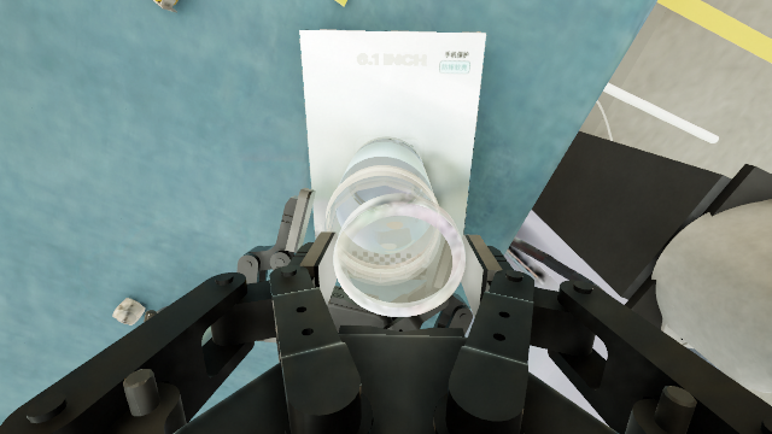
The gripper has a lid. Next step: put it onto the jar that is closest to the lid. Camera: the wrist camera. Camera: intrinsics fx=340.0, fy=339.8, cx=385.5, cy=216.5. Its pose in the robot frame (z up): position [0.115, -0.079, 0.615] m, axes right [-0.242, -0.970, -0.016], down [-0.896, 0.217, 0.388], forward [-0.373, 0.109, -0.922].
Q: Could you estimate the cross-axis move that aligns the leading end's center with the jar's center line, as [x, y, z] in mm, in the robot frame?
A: [9.6, 5.4, 0.0]
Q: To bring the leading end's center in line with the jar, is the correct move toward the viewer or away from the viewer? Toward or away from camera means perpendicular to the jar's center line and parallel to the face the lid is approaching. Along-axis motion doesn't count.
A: Toward
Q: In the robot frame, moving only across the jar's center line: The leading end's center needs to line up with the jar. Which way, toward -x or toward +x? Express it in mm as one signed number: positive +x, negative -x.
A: 9.6
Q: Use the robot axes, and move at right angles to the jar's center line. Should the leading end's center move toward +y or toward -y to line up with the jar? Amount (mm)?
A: +y, 5.4 mm
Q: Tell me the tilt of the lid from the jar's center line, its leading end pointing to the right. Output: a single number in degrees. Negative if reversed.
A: 0
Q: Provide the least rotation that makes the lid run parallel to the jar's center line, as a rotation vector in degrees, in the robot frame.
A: [0, 0, 0]
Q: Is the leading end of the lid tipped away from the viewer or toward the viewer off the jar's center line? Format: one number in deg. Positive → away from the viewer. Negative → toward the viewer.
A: 0
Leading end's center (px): [399, 252]
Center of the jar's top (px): [382, 234]
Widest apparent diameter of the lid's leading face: 124 px
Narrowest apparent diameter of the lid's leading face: 109 px
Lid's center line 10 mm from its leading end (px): [399, 263]
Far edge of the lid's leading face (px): [398, 303]
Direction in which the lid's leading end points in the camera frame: [0.02, -0.39, 0.92]
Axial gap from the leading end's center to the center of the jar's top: 1.5 mm
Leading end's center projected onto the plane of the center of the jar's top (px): [399, 250]
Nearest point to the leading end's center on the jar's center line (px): [382, 236]
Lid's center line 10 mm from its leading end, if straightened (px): [399, 263]
